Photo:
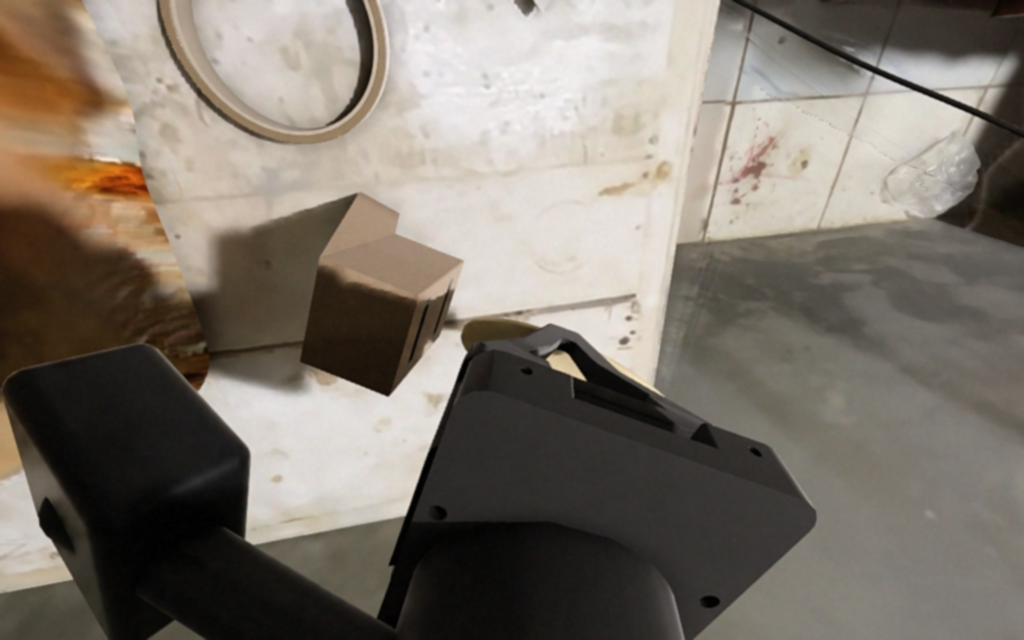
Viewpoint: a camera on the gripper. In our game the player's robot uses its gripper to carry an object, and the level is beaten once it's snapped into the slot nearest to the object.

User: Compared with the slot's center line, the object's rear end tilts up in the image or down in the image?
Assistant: down
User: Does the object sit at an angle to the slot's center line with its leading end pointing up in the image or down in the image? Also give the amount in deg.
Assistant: up, 3°
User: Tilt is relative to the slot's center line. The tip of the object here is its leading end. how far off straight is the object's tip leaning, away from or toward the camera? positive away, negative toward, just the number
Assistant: +3°
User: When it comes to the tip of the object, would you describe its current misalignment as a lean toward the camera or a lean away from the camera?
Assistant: Away
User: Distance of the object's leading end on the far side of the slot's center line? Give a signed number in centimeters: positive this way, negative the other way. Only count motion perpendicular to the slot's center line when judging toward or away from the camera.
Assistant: -0.56
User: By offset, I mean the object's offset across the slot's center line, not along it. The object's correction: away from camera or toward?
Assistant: Away from the camera.
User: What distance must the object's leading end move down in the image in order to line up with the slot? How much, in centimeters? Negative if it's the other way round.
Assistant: 0.89
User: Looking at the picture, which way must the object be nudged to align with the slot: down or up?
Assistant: Down
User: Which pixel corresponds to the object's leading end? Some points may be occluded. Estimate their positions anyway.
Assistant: (463, 330)
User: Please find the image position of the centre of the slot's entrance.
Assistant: (418, 334)
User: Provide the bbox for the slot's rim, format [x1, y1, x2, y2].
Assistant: [407, 302, 429, 364]
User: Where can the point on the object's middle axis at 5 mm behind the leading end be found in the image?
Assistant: (473, 334)
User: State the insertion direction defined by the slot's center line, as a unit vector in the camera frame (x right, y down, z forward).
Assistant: [-0.93, -0.37, 0.01]
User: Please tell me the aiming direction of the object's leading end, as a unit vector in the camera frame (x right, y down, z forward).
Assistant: [-0.91, -0.41, 0.05]
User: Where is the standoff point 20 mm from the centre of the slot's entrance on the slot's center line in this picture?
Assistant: (460, 350)
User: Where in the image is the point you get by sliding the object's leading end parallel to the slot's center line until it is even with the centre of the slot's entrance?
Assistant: (423, 314)
